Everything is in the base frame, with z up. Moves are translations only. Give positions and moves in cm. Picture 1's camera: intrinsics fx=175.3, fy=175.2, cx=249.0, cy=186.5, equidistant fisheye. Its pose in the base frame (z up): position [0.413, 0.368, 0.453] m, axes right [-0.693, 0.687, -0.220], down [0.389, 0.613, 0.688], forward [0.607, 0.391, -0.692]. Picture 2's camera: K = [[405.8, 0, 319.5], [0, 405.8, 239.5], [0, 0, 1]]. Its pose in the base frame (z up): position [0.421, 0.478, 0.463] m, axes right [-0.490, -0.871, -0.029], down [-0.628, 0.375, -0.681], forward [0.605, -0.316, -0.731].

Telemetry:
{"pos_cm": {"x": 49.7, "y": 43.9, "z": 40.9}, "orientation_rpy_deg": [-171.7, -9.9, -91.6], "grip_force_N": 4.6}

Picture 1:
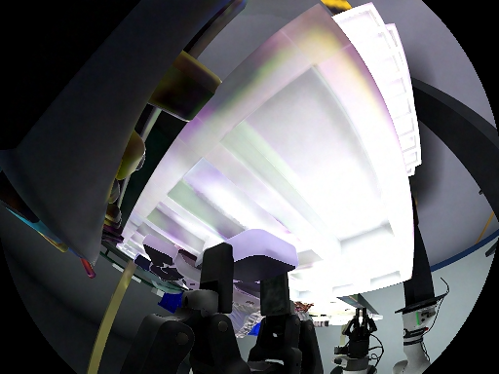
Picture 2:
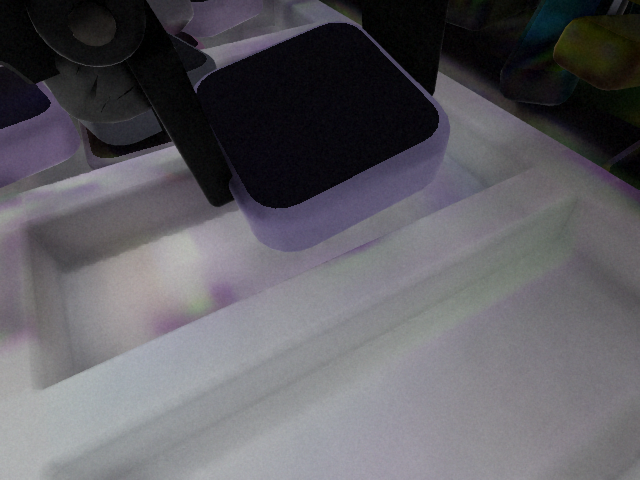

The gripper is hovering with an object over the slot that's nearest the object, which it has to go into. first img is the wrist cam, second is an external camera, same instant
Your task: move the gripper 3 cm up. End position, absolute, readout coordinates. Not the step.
{"x": 49.7, "y": 43.9, "z": 43.9}
